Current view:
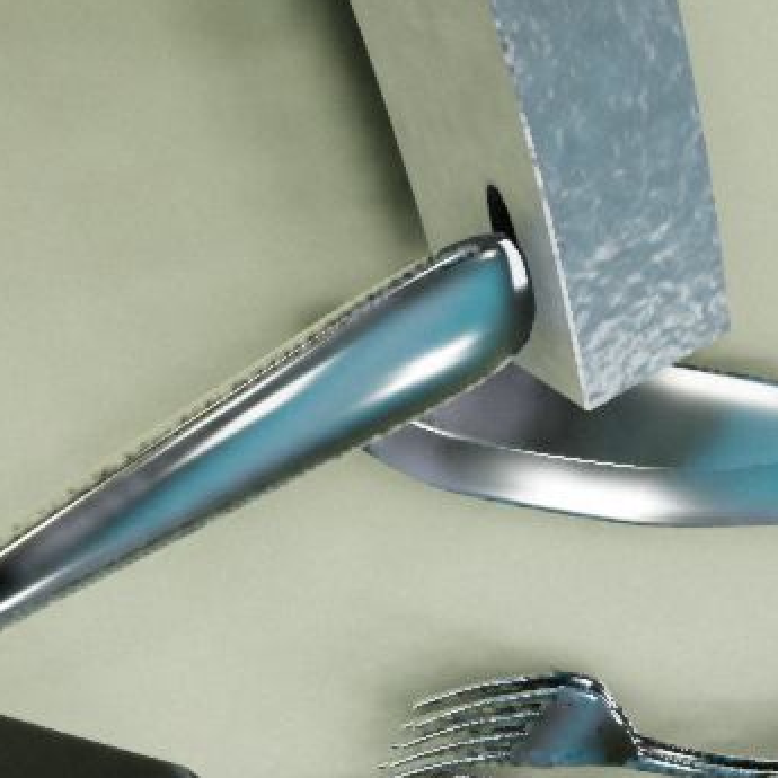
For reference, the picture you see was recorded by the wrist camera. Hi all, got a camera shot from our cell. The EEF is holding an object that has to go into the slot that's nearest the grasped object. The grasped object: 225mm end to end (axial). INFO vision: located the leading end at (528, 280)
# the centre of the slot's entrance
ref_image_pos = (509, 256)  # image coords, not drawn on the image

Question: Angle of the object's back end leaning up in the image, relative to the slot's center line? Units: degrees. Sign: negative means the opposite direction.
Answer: -2
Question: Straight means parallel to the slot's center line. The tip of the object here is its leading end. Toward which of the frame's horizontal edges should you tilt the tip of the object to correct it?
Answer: Toward the bottom edge
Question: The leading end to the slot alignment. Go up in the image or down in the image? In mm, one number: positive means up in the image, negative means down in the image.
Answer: 3.7
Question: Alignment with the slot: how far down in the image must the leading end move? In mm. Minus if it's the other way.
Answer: -3.7
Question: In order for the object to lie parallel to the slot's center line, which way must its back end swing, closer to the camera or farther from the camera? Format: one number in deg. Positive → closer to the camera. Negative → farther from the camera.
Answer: -5
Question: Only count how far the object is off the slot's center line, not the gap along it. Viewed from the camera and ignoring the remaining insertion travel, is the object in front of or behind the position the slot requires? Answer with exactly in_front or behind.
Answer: in_front
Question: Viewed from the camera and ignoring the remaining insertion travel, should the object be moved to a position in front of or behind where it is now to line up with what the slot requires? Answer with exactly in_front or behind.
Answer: behind
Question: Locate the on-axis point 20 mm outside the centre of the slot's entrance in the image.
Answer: (374, 324)
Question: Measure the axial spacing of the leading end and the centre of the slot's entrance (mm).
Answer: 0.1 mm
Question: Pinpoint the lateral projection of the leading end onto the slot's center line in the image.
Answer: (508, 256)
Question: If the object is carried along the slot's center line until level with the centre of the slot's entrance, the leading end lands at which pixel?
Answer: (528, 280)
